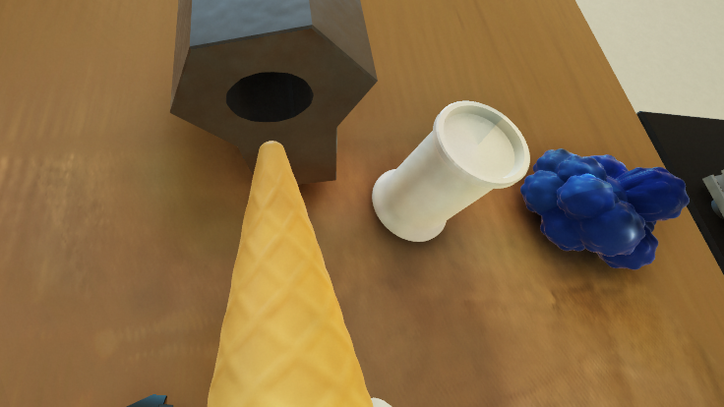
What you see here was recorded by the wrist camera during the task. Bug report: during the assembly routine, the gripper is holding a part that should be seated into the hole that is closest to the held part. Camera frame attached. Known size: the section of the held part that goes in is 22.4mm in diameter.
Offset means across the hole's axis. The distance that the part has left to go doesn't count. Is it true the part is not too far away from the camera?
Yes
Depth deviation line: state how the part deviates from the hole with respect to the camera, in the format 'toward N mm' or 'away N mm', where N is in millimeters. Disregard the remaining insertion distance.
toward 8.9 mm
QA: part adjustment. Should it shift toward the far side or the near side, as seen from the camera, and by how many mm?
Far side, 8.9 mm
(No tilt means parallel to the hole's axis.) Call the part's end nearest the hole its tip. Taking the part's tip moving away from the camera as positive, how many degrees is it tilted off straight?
-4°
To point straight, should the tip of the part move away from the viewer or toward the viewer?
away
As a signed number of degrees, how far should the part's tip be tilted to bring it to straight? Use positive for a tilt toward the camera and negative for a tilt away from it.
-4°
